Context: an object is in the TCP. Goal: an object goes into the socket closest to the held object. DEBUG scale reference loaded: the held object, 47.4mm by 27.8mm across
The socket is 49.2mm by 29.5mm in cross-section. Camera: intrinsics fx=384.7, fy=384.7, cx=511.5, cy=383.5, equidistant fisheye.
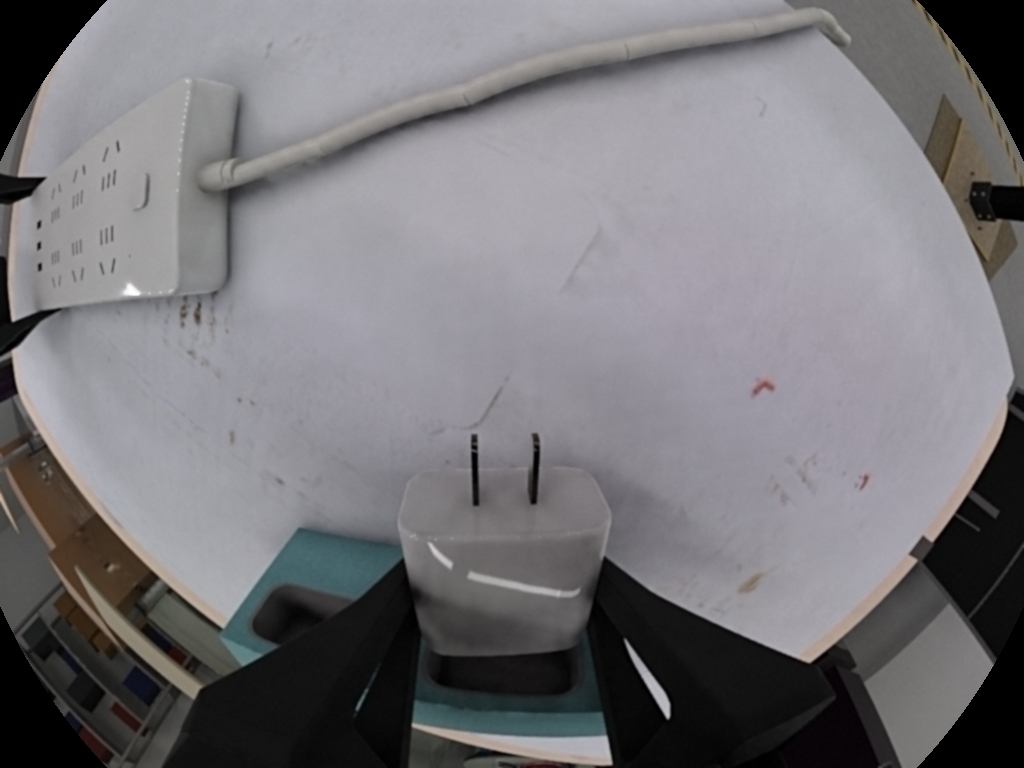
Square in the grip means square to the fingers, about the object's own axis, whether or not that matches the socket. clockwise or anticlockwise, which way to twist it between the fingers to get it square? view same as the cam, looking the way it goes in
clockwise

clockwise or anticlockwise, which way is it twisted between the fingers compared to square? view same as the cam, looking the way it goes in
anticlockwise

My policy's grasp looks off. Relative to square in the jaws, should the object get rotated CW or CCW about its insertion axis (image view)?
CW

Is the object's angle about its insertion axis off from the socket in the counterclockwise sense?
Yes.

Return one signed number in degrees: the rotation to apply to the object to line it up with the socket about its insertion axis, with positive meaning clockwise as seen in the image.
8.8

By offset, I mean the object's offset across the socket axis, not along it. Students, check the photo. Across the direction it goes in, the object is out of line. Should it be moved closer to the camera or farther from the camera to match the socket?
Closer

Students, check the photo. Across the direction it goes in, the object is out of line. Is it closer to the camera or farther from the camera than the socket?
Farther

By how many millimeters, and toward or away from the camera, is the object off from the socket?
2.6 mm away from the camera.
